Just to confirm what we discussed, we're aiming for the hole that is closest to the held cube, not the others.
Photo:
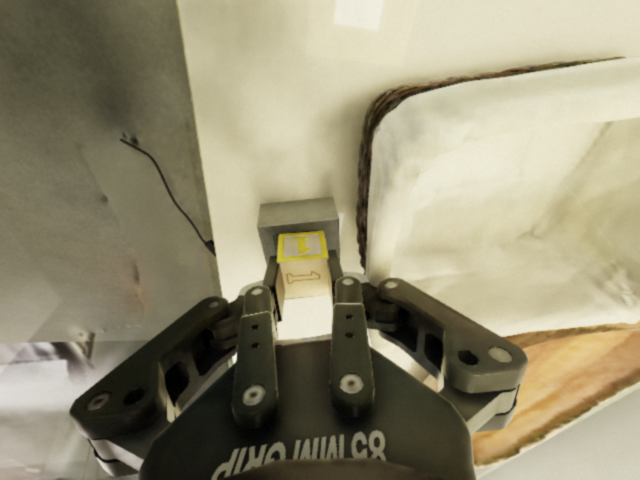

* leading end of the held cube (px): (302, 250)
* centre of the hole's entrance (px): (297, 250)
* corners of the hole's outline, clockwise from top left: (271, 234), (318, 229), (321, 263), (279, 268)
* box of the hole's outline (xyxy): [271, 229, 321, 268]
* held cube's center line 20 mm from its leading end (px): (303, 268)
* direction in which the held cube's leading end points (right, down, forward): [-0.08, -0.55, 0.83]
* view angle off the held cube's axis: 36 deg
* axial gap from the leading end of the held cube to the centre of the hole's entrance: 3 mm
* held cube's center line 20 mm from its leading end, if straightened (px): (304, 270)
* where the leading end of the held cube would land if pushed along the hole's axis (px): (302, 247)
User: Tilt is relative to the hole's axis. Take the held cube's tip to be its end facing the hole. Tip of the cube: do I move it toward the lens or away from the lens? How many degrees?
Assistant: Toward the lens, 4°
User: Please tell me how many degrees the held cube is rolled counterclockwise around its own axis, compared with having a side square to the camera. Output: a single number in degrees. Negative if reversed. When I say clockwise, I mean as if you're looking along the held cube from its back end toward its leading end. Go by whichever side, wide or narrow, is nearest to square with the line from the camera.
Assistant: 2
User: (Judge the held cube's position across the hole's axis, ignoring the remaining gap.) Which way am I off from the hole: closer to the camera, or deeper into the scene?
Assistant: Closer to the camera.
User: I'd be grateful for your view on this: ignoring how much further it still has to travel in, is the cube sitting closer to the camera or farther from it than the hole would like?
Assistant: closer
